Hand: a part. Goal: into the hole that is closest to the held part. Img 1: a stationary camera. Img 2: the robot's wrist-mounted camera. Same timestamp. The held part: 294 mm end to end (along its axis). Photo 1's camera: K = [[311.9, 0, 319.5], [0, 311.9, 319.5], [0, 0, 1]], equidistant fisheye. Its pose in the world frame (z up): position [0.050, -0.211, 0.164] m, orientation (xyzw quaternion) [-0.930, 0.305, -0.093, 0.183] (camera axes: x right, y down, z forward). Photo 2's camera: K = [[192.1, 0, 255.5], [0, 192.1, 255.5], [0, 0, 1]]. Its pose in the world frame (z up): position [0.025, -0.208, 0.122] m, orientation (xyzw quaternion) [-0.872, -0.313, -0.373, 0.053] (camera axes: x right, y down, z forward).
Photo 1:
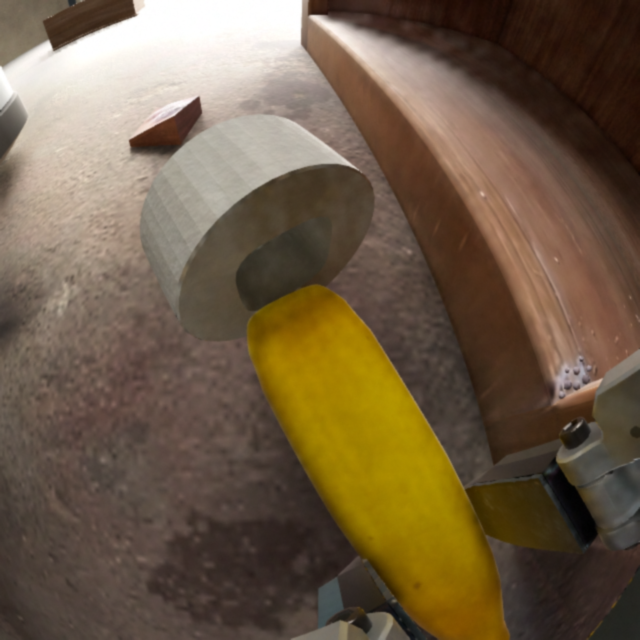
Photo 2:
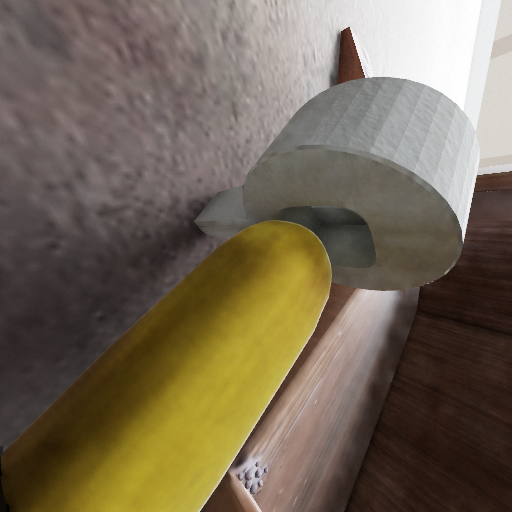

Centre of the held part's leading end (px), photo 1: (283, 308)
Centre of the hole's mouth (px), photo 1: (287, 267)
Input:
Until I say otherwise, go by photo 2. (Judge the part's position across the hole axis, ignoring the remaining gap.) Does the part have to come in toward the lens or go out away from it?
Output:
out
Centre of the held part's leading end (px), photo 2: (298, 246)
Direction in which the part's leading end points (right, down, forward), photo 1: [-0.49, -0.85, 0.21]
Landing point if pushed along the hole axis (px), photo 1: (265, 284)
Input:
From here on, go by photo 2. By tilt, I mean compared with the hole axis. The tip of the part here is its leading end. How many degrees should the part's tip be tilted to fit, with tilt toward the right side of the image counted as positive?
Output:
-10°
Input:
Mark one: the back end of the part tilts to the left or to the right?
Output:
left
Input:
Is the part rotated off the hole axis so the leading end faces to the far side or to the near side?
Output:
Far side
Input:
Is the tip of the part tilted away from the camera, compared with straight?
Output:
Yes
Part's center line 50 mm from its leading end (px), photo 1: (374, 468)
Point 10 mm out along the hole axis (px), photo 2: (310, 262)
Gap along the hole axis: 9.2 mm
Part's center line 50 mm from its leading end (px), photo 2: (177, 389)
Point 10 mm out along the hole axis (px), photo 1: (307, 292)
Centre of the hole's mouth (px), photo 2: (322, 239)
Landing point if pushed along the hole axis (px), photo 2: (309, 224)
